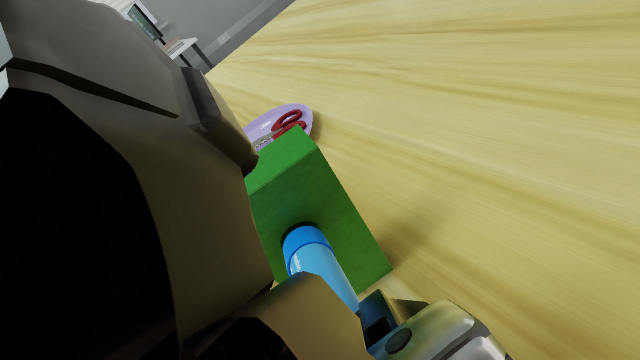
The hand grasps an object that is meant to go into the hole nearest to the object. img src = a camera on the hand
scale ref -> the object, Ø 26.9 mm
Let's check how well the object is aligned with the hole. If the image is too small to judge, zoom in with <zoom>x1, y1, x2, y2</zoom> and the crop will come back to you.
<zoom>250, 190, 370, 310</zoom>
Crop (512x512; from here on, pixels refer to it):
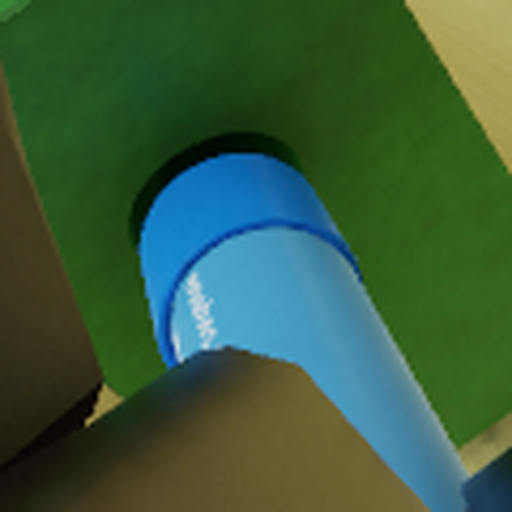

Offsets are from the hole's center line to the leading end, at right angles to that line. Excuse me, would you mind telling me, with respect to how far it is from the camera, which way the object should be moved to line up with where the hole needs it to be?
Farther from the camera

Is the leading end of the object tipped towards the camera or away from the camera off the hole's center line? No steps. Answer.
Away

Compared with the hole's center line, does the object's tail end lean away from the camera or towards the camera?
Towards

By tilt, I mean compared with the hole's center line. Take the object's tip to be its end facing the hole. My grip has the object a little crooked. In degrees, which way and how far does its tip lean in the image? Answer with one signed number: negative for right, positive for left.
-2°

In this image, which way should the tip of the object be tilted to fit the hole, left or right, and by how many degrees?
Left, 2 degrees

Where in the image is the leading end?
[232, 238]

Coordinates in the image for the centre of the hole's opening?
[218, 205]

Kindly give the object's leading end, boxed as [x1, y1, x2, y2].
[140, 151, 322, 321]

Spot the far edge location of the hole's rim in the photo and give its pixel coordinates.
[245, 261]

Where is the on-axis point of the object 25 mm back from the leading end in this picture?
[271, 334]

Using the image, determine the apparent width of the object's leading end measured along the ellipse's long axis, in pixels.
190 px

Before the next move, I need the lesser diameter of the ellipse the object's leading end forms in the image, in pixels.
162 px

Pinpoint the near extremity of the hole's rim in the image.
[189, 144]

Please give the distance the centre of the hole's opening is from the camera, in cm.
18.7 cm

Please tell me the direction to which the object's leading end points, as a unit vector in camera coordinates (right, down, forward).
[-0.24, -0.25, 0.94]

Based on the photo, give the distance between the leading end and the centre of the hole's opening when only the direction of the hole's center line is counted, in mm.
12.2 mm

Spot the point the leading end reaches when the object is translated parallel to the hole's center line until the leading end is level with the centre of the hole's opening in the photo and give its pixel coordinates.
[205, 182]

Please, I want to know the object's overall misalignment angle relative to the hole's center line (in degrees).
19 degrees
